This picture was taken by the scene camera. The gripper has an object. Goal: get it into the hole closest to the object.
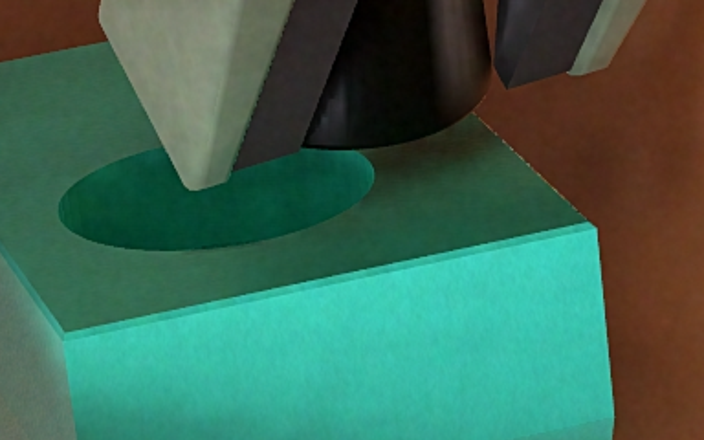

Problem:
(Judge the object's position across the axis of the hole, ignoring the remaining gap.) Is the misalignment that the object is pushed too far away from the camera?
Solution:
Yes
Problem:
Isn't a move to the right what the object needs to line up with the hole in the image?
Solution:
No
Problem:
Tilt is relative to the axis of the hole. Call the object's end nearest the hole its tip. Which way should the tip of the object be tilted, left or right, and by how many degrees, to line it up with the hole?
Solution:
Right, 3.3 degrees
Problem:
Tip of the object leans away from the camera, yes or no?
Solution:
Yes
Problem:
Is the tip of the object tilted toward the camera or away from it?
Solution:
away
